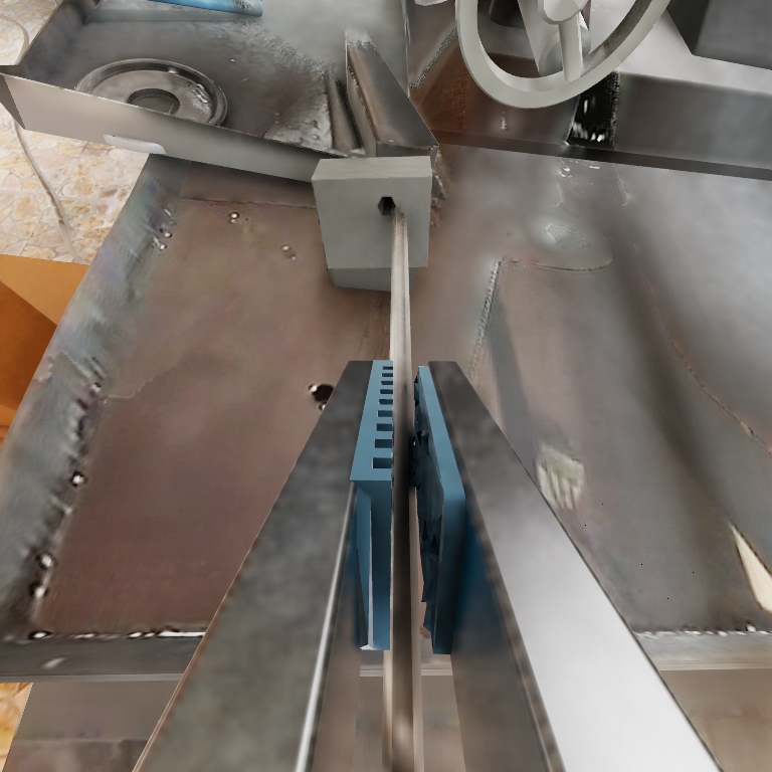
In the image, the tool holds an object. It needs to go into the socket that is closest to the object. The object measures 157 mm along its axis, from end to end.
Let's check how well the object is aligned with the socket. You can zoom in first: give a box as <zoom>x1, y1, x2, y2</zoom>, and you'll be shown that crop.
<zoom>350, 160, 460, 270</zoom>
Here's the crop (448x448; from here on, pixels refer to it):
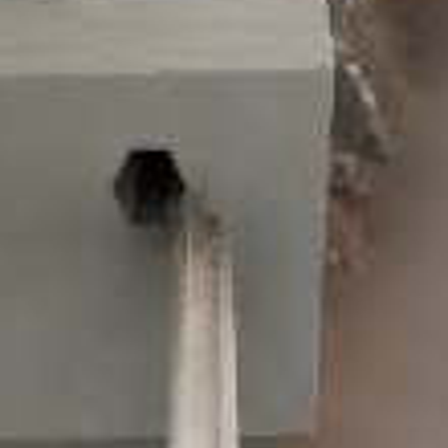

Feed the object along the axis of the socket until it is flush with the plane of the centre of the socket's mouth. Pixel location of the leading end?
[202, 218]

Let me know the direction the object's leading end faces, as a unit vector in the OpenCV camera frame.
[0.02, -0.78, 0.63]

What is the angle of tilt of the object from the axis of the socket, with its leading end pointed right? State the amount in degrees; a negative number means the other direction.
-1.1

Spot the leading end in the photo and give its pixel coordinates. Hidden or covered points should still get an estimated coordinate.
[202, 241]

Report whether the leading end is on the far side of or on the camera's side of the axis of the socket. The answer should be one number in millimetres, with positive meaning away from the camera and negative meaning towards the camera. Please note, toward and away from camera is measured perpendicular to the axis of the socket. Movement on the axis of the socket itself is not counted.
2.6

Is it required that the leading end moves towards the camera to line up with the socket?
Yes
